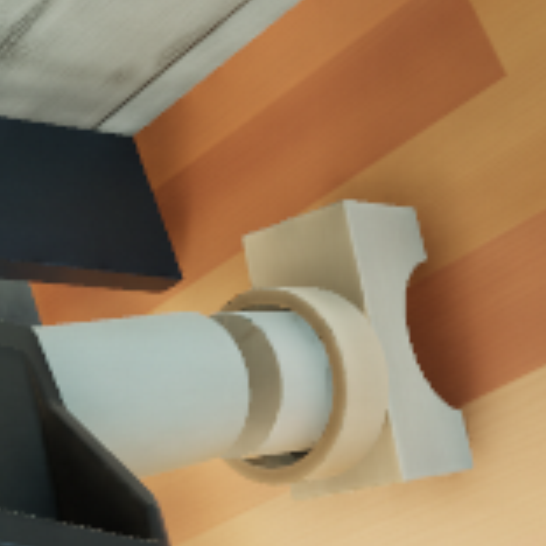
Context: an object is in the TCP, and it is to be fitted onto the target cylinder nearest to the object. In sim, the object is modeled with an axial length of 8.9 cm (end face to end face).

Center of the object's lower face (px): [190, 386]
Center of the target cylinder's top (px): [224, 385]
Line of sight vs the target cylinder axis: 41°
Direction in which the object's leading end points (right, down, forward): [0.65, 0.01, 0.76]
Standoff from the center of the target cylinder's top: 9.4 mm
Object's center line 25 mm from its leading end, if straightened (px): [96, 393]
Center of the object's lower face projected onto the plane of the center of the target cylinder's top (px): [222, 384]
